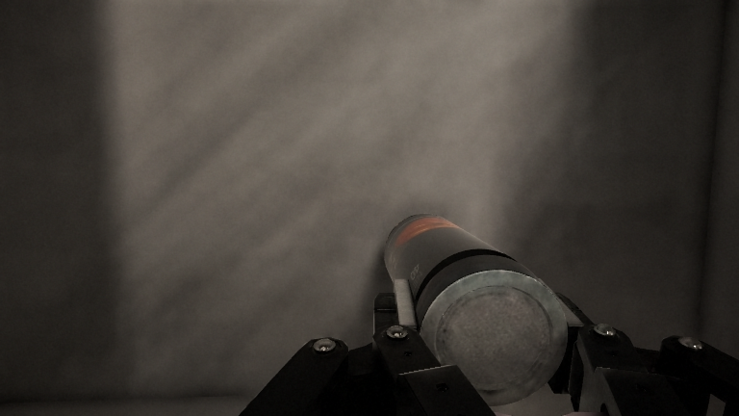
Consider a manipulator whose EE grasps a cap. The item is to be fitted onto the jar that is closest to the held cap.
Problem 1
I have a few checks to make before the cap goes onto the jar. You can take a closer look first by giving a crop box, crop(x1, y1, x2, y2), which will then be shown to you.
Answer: crop(410, 206, 620, 416)
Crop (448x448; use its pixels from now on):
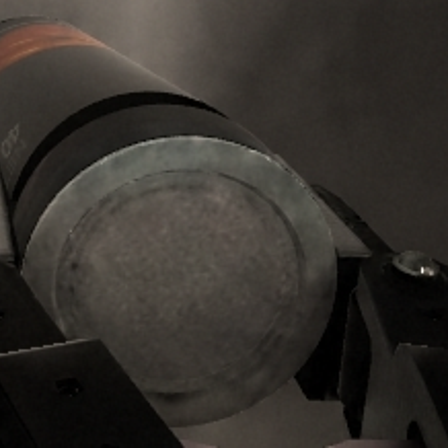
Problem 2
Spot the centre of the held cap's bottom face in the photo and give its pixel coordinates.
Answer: [154, 242]
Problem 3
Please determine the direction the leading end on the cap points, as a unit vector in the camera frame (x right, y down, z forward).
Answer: [-0.01, -0.22, 0.97]
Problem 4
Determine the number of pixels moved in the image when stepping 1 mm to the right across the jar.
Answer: 6.7
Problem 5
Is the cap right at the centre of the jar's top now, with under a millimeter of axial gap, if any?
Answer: No
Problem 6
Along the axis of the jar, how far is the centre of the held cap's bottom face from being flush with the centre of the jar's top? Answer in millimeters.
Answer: 6.5 mm
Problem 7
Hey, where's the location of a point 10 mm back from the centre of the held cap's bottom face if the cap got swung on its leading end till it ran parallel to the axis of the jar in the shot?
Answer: [178, 269]
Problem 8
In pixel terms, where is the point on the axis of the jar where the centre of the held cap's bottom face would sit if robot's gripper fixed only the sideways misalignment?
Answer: [157, 243]
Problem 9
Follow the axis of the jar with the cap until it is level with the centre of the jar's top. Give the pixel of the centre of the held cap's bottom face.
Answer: [140, 227]
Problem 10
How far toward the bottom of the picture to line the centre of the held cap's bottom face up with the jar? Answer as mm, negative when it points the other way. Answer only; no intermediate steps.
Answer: +0.1
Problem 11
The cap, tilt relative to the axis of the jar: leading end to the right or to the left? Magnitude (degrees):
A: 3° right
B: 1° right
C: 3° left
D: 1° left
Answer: A
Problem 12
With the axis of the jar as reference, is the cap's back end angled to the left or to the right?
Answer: Left
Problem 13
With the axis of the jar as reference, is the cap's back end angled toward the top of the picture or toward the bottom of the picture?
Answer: Down
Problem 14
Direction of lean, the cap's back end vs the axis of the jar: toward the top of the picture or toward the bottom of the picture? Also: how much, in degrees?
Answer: 6° down
